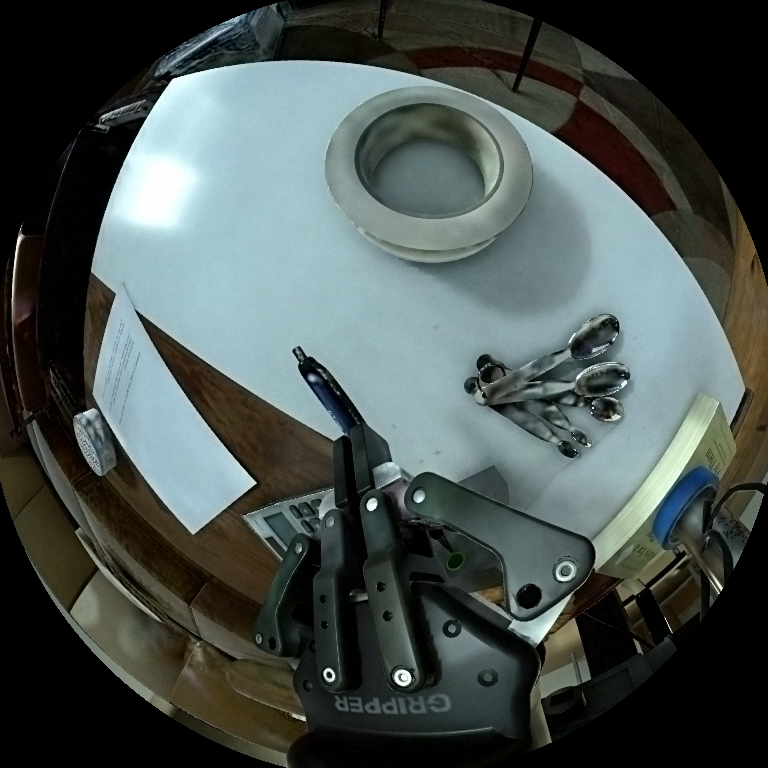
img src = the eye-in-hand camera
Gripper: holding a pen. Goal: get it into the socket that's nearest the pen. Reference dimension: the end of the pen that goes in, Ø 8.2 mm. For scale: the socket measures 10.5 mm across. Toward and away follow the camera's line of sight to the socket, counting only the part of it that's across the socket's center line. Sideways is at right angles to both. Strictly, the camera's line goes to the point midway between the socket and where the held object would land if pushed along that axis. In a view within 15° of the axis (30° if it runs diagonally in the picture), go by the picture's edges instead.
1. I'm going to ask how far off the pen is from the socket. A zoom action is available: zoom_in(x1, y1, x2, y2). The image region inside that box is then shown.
zoom_in(410, 500, 510, 600)
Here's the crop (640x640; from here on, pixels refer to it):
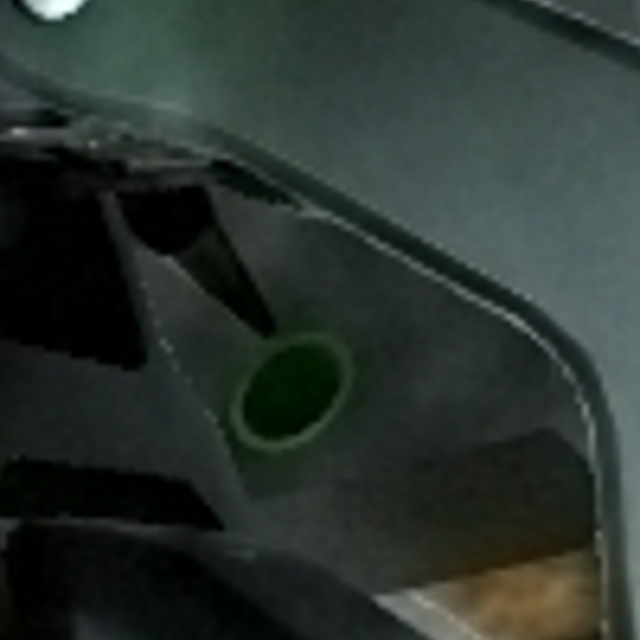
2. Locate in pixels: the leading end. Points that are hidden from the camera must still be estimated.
(270, 333)
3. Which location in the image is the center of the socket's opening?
(291, 390)
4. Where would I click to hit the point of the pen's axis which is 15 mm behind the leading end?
(190, 239)
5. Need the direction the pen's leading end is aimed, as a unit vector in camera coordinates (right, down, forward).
[0.58, 0.81, 0.05]
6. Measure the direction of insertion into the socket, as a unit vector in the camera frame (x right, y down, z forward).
[0.64, 0.75, 0.13]
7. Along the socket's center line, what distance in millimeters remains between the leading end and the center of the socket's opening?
0 mm
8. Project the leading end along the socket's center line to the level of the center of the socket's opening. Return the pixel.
(271, 334)
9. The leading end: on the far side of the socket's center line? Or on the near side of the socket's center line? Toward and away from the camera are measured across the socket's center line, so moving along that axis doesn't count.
Far side
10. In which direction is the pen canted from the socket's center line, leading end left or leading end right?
Left
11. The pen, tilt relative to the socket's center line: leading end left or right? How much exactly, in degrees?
Left, 6.3°
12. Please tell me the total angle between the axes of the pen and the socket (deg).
7.1°
